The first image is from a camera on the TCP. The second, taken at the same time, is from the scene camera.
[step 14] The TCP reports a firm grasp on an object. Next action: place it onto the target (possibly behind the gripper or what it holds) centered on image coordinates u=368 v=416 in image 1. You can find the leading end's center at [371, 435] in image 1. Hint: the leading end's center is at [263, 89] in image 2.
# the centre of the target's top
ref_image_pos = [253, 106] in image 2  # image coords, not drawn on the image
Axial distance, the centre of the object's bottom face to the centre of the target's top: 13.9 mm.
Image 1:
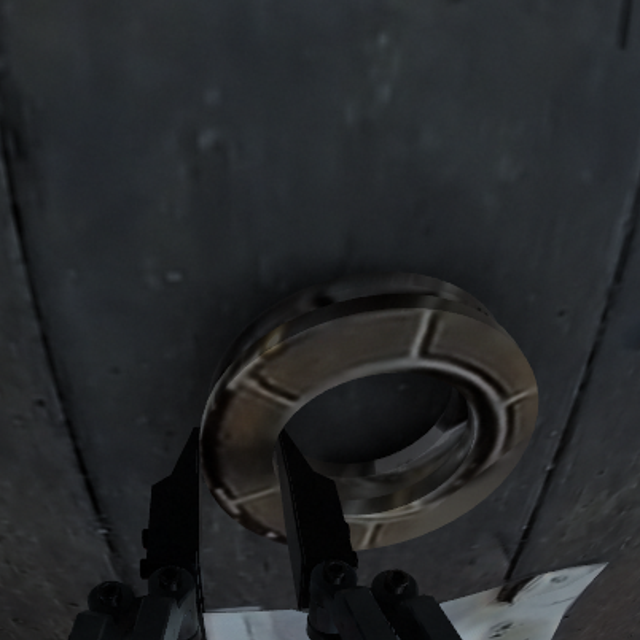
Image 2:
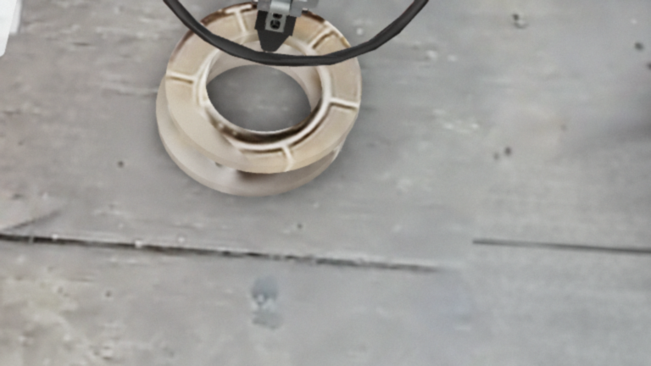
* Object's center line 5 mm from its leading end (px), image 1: [375, 447]
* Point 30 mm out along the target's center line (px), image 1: [389, 485]
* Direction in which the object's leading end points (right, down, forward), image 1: [-0.16, -0.46, 0.88]
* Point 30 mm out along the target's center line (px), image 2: [253, 75]
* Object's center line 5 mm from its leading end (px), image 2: [264, 84]
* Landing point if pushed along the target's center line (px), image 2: [263, 103]
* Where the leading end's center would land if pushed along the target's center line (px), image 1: [362, 405]
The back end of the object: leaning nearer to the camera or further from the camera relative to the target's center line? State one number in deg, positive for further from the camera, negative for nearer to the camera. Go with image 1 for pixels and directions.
-1
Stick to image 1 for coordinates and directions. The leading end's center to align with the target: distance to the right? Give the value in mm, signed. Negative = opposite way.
0.7
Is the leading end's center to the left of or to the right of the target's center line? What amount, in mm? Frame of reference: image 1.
0.7 mm left
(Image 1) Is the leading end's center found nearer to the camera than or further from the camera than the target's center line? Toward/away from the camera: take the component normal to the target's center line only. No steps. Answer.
Nearer
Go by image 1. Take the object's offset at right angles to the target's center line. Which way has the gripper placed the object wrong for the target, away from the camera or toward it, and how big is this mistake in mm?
Toward the camera, 5.8 mm.
